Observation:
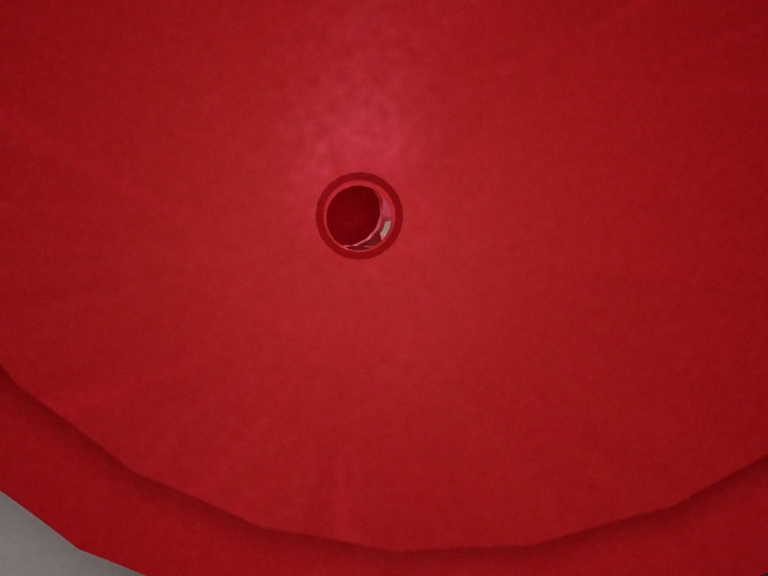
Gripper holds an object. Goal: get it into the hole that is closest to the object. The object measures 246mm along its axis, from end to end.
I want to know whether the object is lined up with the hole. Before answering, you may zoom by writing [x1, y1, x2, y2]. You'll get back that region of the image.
[260, 140, 450, 330]
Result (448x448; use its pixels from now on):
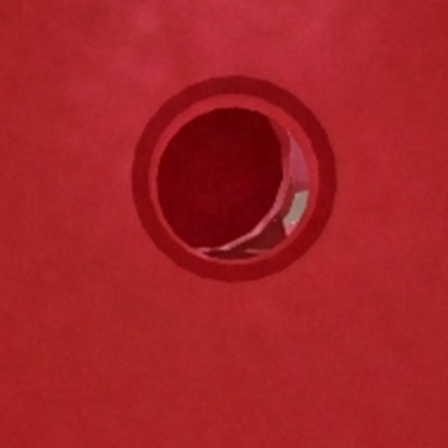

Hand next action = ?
Shift the object 0.35 cm to the left and 0.26 cm toward the top of the picture. Then slide it straight in.
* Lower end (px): (232, 183)
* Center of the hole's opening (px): (202, 162)
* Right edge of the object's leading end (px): (309, 183)
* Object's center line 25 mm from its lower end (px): (234, 179)
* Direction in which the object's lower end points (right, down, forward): [-0.04, -0.07, 1.00]

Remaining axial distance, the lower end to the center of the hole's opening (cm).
Unclear from nearly end-on: roughly 0.00 to 1.80 cm. A side view would help.
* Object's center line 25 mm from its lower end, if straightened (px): (238, 180)
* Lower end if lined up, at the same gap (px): (202, 161)
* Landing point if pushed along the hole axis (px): (232, 184)
